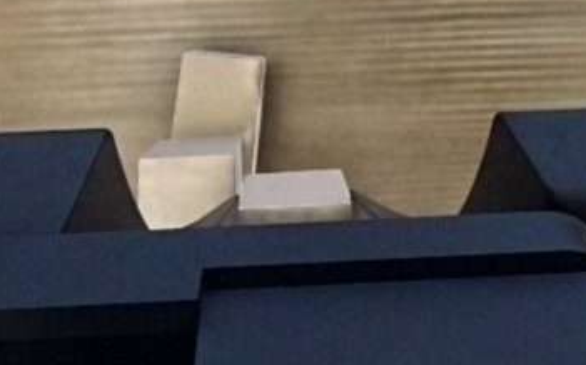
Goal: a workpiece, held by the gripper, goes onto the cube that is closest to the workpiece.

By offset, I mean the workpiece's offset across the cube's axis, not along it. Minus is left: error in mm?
31.8 mm
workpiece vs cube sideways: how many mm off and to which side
31.8 mm, right
